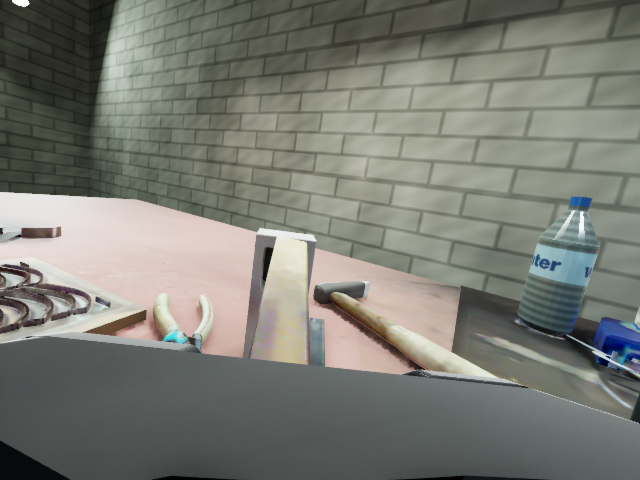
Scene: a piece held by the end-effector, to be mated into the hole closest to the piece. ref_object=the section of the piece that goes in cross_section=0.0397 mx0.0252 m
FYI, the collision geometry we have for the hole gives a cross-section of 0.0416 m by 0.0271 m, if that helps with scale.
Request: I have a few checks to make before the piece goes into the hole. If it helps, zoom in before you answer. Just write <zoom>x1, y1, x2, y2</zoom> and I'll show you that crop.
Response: <zoom>180, 180, 370, 370</zoom>
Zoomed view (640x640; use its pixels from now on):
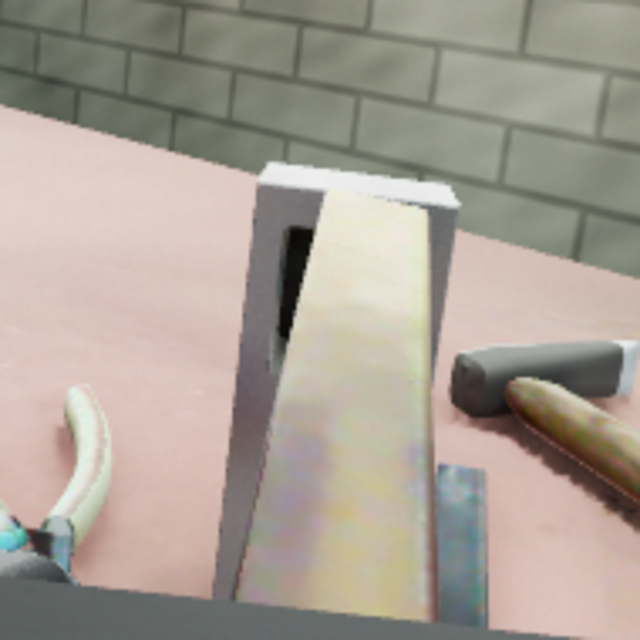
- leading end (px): [360, 267]
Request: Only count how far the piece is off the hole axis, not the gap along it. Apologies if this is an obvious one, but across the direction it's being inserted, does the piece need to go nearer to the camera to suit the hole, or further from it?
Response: further
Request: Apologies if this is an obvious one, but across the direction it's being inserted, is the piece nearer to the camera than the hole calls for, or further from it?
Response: nearer
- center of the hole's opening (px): [325, 305]
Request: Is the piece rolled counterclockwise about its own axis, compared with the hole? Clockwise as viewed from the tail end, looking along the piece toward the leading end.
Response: no
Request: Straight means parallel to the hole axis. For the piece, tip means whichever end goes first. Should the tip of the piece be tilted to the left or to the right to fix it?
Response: The tip should be tilted to the left.
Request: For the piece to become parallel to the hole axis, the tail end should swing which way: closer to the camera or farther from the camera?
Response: closer
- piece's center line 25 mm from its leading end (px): [354, 320]
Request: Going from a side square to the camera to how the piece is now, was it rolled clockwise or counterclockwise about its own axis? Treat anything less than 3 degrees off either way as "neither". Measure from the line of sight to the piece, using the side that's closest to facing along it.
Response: clockwise
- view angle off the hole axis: 18 degrees
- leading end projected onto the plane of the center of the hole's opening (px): [360, 248]
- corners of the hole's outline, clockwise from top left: [283, 224], [386, 237], [366, 382], [266, 373]
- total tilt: 13 degrees
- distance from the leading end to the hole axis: 18.3 mm
